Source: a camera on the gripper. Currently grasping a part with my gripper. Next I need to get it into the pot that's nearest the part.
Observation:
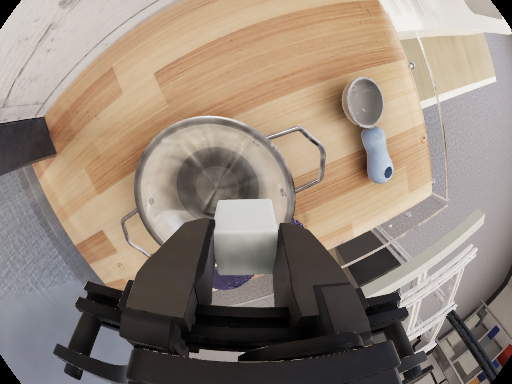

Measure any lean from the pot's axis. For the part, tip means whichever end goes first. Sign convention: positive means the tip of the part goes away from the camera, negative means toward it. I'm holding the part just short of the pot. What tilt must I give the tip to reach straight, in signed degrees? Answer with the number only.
7
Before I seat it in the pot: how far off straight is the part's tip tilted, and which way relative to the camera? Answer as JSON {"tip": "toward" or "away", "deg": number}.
{"tip": "toward", "deg": 7}
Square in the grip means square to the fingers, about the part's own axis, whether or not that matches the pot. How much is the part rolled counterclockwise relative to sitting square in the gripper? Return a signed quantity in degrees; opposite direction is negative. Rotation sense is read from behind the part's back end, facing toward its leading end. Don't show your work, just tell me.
6
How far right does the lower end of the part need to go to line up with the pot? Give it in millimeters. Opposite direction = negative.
-20.2
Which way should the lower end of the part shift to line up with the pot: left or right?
left
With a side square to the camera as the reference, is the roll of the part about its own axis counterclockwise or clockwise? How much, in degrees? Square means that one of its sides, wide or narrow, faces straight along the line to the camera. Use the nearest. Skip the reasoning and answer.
2° counterclockwise
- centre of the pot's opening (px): [209, 203]
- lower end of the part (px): [245, 220]
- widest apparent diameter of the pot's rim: 153 px
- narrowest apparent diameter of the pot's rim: 139 px
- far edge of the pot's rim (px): [198, 263]
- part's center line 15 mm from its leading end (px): [245, 241]
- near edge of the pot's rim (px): [228, 124]
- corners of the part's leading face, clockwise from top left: [217, 198], [271, 197], [269, 238], [222, 240]
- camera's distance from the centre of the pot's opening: 12.0 cm
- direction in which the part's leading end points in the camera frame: [-0.04, -0.47, 0.88]
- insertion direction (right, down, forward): [-0.03, -0.34, 0.94]
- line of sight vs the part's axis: 36°
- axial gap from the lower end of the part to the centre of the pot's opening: 19.9 mm
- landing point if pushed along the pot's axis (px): [245, 203]
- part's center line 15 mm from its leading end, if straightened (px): [244, 237]
